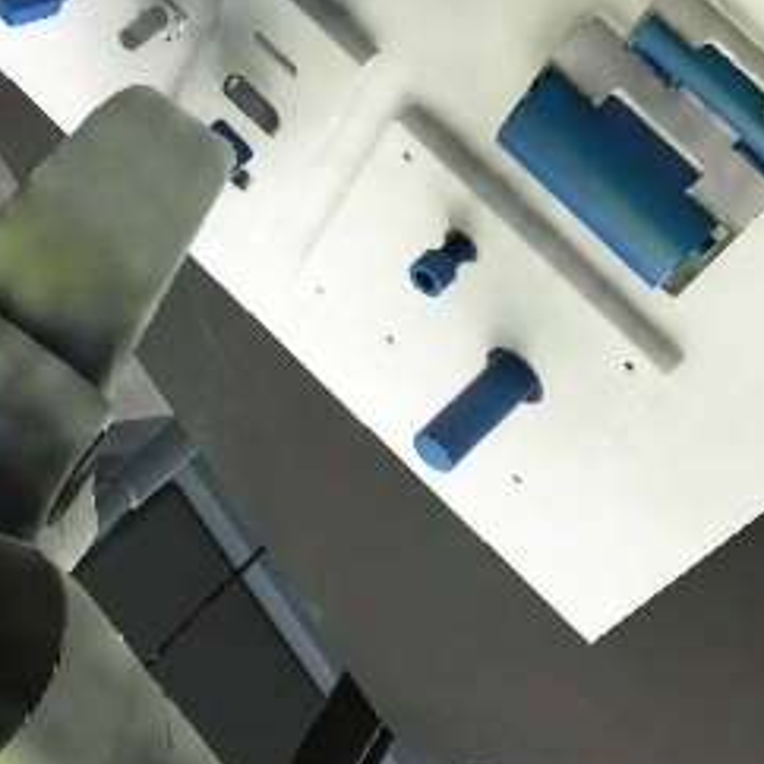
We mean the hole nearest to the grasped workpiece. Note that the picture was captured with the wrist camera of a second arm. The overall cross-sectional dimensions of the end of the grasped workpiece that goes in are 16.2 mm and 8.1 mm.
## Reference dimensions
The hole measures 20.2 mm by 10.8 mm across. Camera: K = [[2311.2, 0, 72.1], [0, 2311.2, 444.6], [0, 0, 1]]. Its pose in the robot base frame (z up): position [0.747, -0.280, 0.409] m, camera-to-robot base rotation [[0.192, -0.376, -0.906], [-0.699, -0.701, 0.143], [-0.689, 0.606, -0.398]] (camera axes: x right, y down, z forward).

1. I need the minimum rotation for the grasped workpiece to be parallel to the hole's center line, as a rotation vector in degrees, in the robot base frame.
[-1, 0, 0]
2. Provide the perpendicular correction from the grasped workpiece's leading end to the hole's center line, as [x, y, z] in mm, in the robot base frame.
[1.2, 4.7, 0.0]
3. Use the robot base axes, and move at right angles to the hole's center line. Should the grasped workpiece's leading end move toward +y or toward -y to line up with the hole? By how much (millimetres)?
4.7 mm +y
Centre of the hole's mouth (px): [252, 104]
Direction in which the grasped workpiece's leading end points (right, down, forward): [0.68, -0.61, 0.41]
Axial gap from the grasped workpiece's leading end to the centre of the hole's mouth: 13.5 mm
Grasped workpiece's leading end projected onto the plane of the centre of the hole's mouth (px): [262, 116]
